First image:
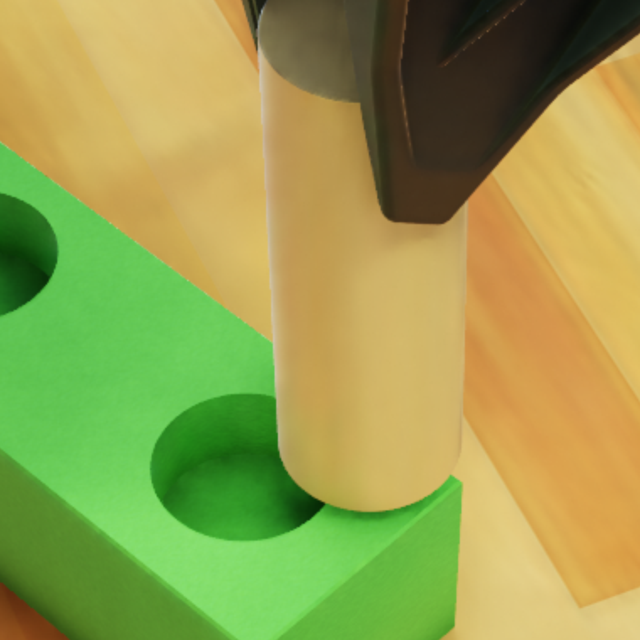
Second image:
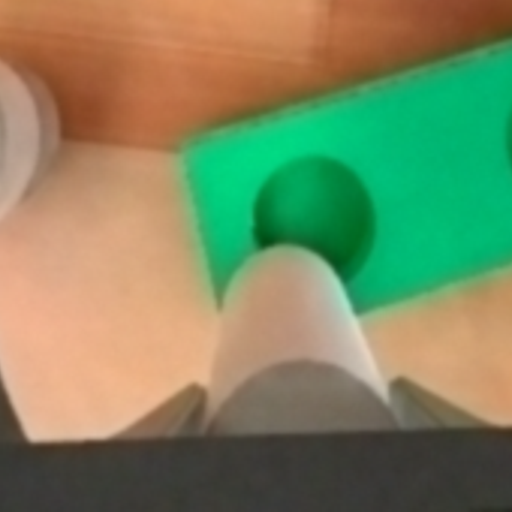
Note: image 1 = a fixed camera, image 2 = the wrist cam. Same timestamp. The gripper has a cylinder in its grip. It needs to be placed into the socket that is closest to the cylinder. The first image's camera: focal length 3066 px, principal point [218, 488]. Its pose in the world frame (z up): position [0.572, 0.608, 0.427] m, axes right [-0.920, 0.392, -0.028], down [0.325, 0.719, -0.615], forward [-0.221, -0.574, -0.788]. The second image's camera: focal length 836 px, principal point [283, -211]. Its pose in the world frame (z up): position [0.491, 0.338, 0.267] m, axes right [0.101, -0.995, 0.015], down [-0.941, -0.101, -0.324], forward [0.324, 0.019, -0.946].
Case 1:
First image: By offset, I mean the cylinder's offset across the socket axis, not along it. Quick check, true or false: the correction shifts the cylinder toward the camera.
True
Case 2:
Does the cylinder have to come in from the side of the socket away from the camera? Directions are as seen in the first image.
Yes
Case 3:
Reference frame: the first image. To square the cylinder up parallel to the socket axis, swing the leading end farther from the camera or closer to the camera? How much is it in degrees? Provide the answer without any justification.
0 deg
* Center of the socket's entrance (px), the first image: [244, 465]
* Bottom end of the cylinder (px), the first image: [370, 439]
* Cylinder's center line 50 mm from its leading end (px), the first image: [367, 226]
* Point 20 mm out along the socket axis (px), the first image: [241, 386]
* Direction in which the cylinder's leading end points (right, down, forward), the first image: [0.05, 0.62, 0.79]
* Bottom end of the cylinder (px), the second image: [285, 316]
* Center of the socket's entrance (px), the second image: [313, 222]
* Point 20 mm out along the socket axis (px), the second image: [318, 237]
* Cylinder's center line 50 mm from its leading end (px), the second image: [292, 388]
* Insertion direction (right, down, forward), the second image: [-0.01, 0.32, 0.95]
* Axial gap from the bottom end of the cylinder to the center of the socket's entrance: 2.5 mm
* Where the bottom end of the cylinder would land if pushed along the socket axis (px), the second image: [284, 313]
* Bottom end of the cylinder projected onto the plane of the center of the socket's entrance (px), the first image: [369, 448]
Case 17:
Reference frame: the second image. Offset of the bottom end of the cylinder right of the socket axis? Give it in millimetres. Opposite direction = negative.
-7.1
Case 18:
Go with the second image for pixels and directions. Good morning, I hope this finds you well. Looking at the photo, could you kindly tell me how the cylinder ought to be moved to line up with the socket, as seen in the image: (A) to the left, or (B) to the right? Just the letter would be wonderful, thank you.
B
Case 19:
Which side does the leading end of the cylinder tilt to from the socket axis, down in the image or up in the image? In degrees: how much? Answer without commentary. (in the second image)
Down, 1 deg
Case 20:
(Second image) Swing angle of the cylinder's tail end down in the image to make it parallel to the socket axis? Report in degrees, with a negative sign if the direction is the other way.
1
